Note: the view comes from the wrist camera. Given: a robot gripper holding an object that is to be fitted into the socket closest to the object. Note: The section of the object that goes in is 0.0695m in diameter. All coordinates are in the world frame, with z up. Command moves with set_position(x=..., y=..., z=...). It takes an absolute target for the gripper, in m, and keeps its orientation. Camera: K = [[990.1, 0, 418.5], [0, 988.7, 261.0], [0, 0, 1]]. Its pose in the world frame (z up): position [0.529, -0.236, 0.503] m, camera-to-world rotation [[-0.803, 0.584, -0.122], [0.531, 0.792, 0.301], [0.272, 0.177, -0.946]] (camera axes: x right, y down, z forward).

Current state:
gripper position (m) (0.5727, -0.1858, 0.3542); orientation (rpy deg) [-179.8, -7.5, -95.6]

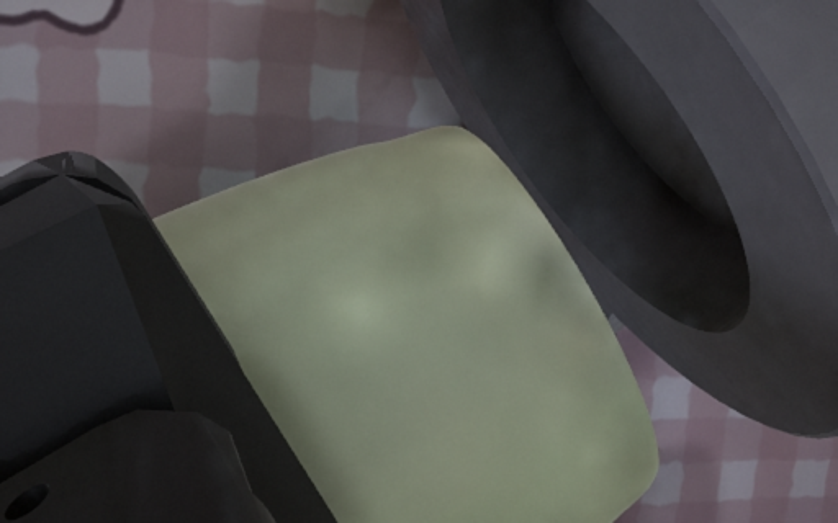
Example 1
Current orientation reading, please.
[-179.8, -7.5, -95.6]
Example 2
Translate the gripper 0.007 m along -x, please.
set_position(x=0.5657, y=-0.1858, z=0.3542)
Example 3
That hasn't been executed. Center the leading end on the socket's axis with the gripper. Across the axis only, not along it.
set_position(x=0.5727, y=-0.2014, z=0.3486)
